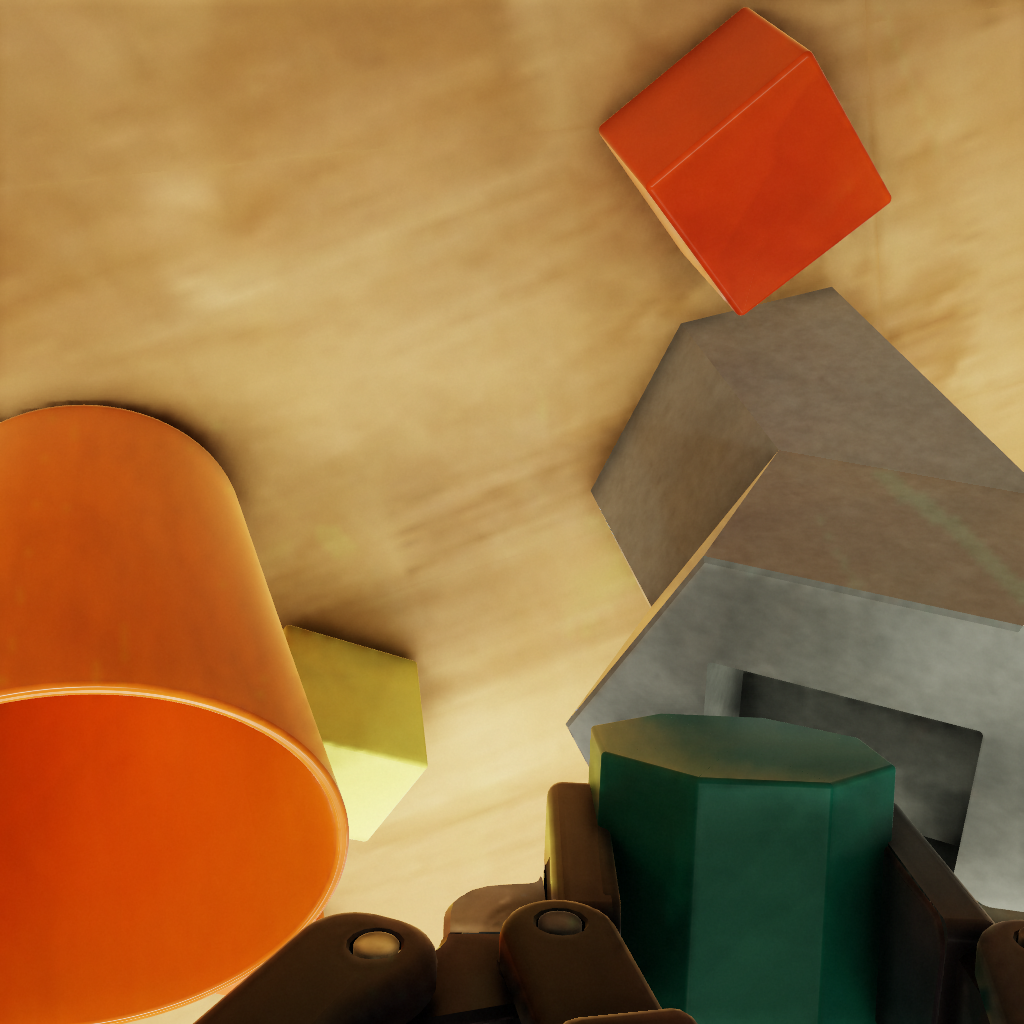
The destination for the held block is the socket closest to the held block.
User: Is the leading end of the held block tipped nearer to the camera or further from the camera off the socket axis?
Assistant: further
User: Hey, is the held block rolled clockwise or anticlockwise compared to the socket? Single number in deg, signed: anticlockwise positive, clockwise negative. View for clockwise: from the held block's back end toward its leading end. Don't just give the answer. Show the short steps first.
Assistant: Across its leading end, its midline runs from (796, 988) to (810, 726)
Matched to the socket, that would run from (771, 976) to (836, 735)
So it's rolled about 13° anticlockwise
=> +13
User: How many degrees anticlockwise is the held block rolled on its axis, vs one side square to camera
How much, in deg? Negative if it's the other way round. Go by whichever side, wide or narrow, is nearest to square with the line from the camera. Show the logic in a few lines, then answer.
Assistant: Across its leading end, its midline runs from (796, 988) to (810, 726)
Square to the camera, that would run from (859, 993) to (751, 732)
So it's rolled about 31° clockwise
=> -31
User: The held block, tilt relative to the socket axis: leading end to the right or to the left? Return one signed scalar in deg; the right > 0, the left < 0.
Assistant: +24
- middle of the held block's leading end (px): (803, 858)
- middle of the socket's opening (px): (824, 802)
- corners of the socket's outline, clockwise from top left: (707, 661), (983, 732), (939, 941), (692, 860)
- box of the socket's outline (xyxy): [692, 661, 983, 941]
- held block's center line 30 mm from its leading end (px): (674, 905)
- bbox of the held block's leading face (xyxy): [741, 715, 870, 1011]
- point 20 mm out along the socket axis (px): (789, 891)
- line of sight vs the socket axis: 41°
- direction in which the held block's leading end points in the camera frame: [0.71, 0.01, 0.70]
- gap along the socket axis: 12.7 mm
